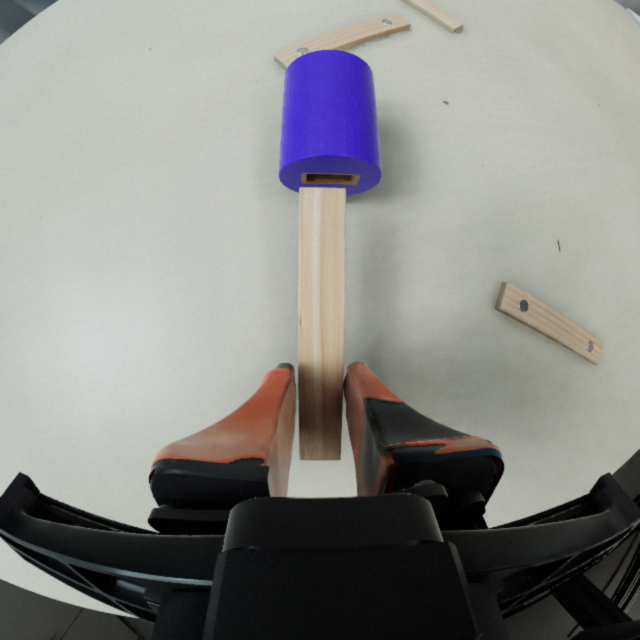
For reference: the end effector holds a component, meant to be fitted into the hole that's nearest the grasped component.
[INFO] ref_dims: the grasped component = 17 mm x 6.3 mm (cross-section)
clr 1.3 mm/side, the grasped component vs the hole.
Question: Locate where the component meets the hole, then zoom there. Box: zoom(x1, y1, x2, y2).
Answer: zoom(200, 120, 470, 390)
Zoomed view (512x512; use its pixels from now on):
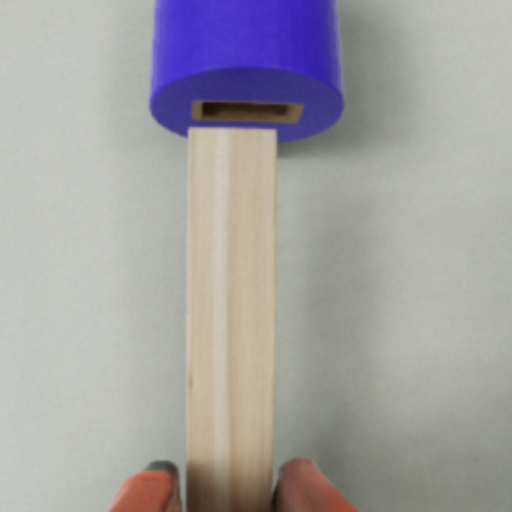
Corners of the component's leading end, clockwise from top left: [188, 126], [276, 127], [274, 136], [190, 135]
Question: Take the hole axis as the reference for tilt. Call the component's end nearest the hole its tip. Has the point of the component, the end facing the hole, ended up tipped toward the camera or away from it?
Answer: Toward the camera
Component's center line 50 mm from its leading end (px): [230, 383]
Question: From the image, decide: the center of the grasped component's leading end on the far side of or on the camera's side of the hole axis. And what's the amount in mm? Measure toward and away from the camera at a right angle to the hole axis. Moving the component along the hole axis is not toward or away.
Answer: Camera's side, 10 mm
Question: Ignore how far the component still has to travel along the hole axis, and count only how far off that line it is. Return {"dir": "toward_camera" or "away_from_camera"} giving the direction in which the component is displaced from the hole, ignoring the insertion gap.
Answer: {"dir": "toward_camera"}
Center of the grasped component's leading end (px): [232, 131]
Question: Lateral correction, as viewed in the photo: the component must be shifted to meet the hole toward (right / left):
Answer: Right
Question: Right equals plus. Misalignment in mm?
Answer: -3 mm
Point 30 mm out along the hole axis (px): [247, 243]
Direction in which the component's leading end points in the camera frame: [0.01, -0.99, -0.12]
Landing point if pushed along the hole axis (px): [232, 91]
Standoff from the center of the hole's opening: 9 mm
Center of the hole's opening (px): [246, 111]
